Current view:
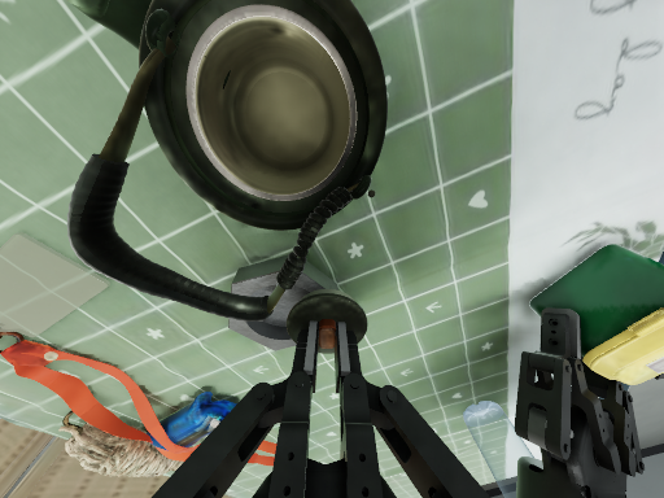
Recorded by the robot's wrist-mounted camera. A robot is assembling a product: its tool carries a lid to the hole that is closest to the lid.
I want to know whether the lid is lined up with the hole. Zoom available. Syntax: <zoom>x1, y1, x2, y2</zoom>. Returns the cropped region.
<zoom>180, 150, 480, 450</zoom>
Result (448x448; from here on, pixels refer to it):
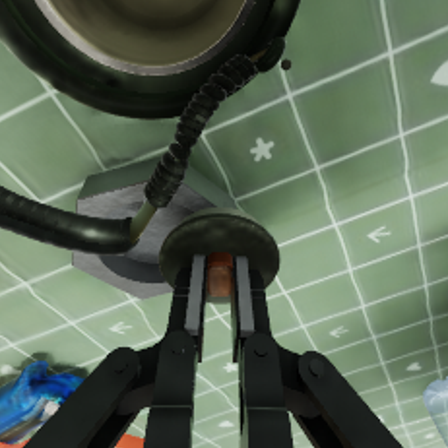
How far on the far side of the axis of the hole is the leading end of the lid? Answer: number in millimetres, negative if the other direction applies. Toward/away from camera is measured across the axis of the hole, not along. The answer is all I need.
-4.4
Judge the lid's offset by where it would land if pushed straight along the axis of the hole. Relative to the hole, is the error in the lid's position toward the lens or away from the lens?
Toward the lens
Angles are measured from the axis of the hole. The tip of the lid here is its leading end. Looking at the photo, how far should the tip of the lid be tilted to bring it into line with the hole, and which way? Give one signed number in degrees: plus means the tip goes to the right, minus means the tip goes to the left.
-5°
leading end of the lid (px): (219, 243)
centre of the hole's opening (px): (154, 245)
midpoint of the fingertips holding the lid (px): (219, 281)
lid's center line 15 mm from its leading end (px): (219, 266)
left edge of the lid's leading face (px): (172, 241)
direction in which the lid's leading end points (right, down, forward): [-0.01, -0.48, 0.88]
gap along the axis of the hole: 4.0 mm
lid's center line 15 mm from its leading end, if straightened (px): (222, 267)
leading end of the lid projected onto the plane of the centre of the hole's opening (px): (219, 238)
